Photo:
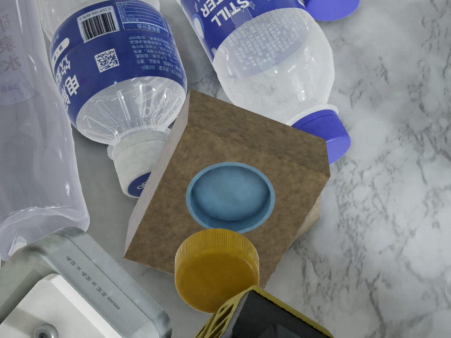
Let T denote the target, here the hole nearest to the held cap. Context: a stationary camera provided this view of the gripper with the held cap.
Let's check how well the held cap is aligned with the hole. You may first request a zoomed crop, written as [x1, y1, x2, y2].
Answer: [80, 60, 350, 330]
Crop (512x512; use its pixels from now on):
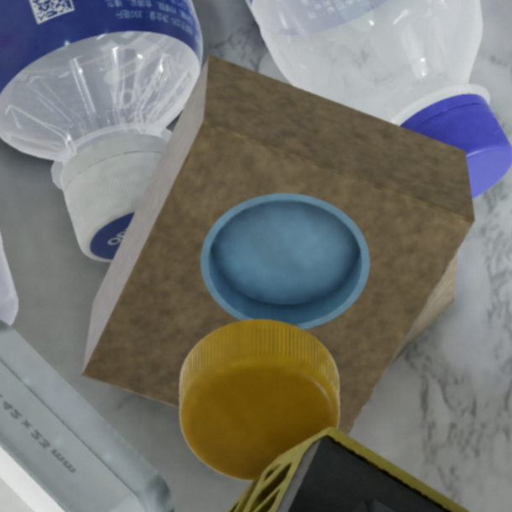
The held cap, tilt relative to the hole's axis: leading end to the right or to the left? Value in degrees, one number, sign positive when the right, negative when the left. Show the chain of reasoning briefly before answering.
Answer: Leading end at [259, 384]
10 mm back along its center line: [259, 416]
If it were straight, that would be at [258, 418]
The difference has a component of 1.3 px to the right
At about 5.4 px/mm, that's 1.3 / 5.4 = 0.2 mm
Its rear end leans asin(0.2 / 10) = 1° that way, so its leading end points to the left
=> -1
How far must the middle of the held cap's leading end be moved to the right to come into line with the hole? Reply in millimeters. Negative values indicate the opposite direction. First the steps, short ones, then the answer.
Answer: Leading end at [259, 384], hole at [285, 263]
Gap along the axis ≈ 47.6 mm
Pushed straight in, it lands at [263, 240]
Its miss has a component of 21.9 px to the left
Scale that way ≈ 4.72 px/mm
Offset = 21.9 / 4.72 = 4.6 mm
=> 4.6
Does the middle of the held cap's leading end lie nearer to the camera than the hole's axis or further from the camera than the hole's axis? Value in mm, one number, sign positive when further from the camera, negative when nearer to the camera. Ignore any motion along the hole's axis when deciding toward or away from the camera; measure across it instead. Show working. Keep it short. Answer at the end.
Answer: Leading end at [259, 384], hole at [285, 263]
Gap along the axis ≈ 47.6 mm
Pushed straight in, it lands at [263, 240]
Its miss has a component of 22.3 px nearer to the camera
Scale that way ≈ 3.85 px/mm
Offset = 22.3 / 3.85 = 5.8 mm
=> -5.8
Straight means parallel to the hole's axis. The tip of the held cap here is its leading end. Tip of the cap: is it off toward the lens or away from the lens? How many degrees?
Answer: Away from the lens, 3°
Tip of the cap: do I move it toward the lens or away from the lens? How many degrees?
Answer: Toward the lens, 3°
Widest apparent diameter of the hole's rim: 153 px
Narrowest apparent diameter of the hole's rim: 124 px
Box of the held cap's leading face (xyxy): [179, 318, 338, 447]
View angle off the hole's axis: 36°
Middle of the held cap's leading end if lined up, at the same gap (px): [283, 408]
